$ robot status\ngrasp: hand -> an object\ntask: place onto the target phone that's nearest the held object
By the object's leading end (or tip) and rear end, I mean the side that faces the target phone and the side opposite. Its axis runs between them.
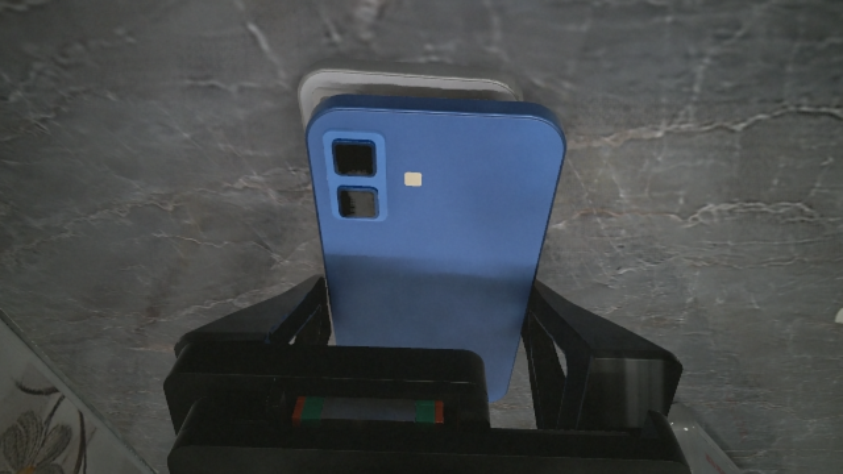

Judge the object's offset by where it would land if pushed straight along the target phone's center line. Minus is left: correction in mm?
-9.1 mm

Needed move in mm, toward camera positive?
-7.1 mm

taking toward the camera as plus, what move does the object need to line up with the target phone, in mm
-7.1 mm

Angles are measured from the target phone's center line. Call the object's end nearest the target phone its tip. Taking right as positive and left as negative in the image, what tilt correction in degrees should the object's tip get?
3°

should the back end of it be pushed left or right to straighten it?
left

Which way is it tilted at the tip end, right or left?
left

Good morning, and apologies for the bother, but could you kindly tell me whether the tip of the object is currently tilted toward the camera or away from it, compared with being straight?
Away
